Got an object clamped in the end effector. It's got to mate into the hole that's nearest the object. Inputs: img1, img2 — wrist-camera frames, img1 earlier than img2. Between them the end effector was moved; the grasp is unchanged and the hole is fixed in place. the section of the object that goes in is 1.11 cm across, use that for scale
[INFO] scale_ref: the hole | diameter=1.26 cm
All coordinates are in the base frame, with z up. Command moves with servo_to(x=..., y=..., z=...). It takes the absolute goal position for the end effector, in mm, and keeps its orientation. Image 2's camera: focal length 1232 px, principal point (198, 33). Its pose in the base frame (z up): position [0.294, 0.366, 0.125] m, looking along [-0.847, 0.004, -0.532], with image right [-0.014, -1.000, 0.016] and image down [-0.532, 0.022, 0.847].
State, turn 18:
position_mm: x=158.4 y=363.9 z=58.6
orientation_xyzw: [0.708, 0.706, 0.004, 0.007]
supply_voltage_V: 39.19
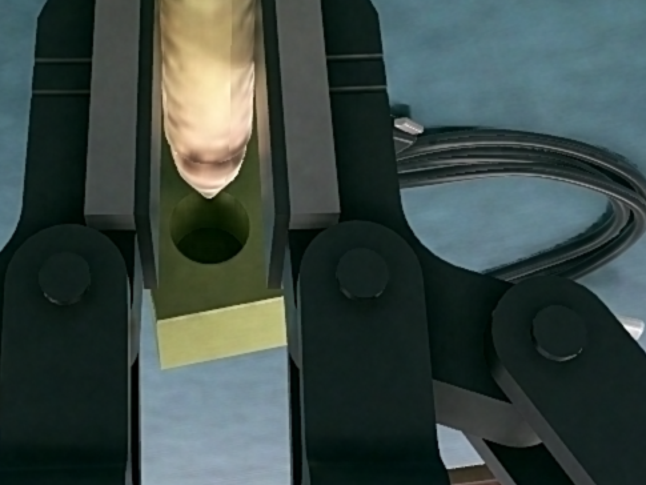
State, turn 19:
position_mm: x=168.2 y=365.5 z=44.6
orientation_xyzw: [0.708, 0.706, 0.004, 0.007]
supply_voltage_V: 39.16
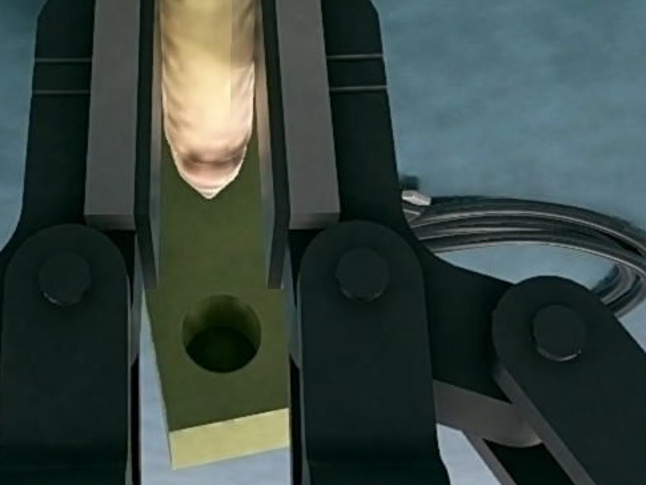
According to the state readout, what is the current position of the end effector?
x=168.2 y=365.5 z=44.6
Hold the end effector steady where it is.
servo_to(x=168.2, y=365.5, z=44.6)
